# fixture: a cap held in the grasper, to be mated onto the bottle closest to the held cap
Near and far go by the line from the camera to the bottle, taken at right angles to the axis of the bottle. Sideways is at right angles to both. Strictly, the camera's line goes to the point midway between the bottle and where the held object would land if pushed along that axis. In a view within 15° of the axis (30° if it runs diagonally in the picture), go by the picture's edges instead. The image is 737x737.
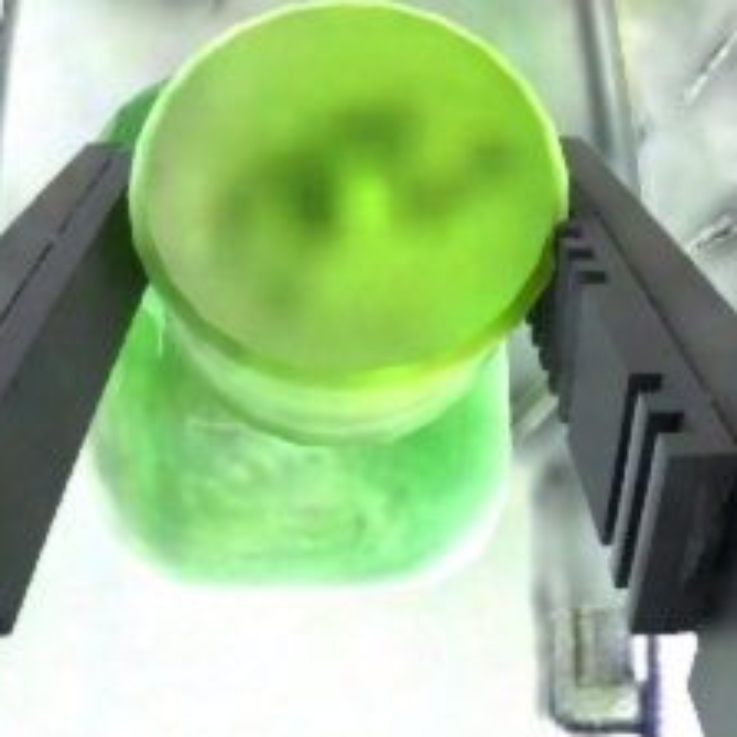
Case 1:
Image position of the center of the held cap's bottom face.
[335, 276]
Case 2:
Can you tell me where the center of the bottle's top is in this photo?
[200, 172]
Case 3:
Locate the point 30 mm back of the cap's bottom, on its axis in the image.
[327, 167]
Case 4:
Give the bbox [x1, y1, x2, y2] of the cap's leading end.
[163, 121, 507, 450]
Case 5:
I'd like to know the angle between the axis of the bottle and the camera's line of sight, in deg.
26.7°
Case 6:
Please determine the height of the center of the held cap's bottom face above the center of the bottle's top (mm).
3.9 mm
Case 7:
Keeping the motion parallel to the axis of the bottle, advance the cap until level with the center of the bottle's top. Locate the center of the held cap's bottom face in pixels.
[338, 287]
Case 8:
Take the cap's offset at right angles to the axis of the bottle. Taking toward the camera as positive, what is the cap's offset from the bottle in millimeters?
19.7 mm
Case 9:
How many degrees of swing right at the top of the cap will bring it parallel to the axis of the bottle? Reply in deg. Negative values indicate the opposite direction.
-3.1
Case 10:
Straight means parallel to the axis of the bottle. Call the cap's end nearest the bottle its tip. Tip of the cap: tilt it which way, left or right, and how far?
3.1° to the right
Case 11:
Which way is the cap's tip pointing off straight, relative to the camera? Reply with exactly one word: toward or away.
away
